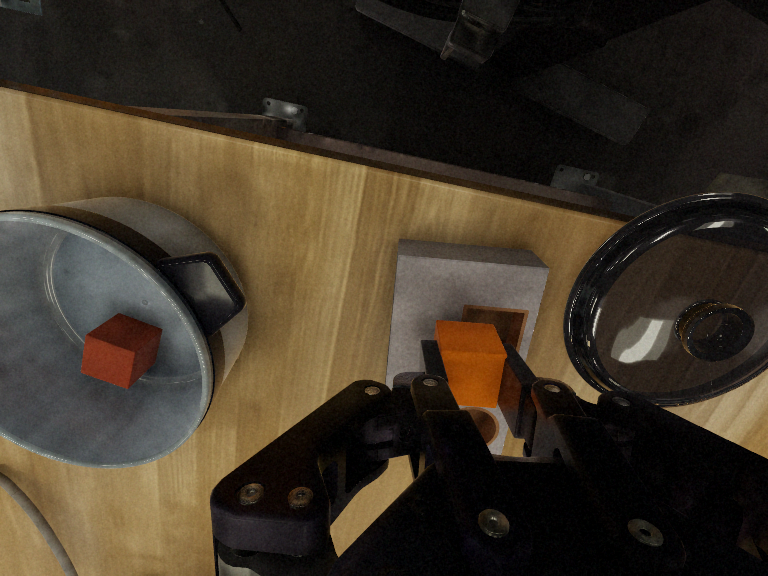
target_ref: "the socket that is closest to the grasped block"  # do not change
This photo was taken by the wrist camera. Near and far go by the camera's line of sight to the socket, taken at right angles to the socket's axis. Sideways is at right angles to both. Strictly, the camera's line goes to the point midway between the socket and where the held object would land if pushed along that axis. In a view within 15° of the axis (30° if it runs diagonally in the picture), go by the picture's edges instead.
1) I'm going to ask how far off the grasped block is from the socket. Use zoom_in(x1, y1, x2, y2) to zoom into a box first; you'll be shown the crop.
zoom_in(380, 230, 580, 430)
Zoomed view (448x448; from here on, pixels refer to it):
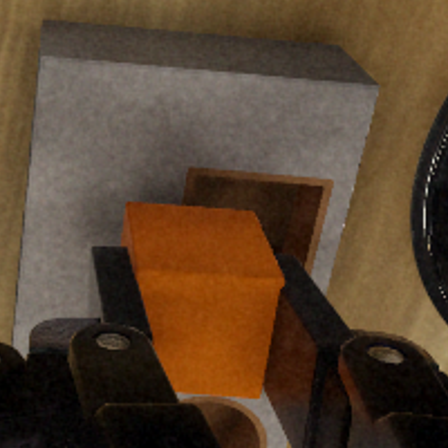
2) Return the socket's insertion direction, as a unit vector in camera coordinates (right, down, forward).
[0.04, -0.39, 0.92]
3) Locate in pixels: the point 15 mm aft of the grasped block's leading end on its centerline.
[191, 302]
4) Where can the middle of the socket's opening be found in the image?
[247, 237]
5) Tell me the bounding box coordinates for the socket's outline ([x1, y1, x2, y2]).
[175, 174, 324, 297]
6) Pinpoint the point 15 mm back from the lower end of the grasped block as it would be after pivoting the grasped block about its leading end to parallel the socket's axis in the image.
[192, 302]
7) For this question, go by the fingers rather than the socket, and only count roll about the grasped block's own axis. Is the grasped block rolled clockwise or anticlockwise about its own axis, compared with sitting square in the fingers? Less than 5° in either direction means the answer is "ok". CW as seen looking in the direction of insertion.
ok
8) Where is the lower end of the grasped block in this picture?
[181, 261]
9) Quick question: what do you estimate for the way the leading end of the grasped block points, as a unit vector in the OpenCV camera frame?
[0.05, -0.38, 0.92]
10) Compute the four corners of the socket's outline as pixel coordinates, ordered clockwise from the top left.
[195, 174], [324, 186], [297, 297], [175, 285]
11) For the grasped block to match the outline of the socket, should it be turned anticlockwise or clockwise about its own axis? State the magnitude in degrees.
1° clockwise
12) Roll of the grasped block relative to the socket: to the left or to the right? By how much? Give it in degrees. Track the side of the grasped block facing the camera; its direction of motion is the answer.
1° left
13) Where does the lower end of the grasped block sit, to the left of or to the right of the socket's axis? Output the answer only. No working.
Left
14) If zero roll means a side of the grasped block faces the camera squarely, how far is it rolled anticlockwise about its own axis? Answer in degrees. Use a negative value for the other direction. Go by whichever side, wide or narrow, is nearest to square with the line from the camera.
-20
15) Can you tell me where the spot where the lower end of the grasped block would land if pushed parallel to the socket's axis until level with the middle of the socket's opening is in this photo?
[175, 237]
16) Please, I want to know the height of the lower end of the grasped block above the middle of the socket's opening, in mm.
10
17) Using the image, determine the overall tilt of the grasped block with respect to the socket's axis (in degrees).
0
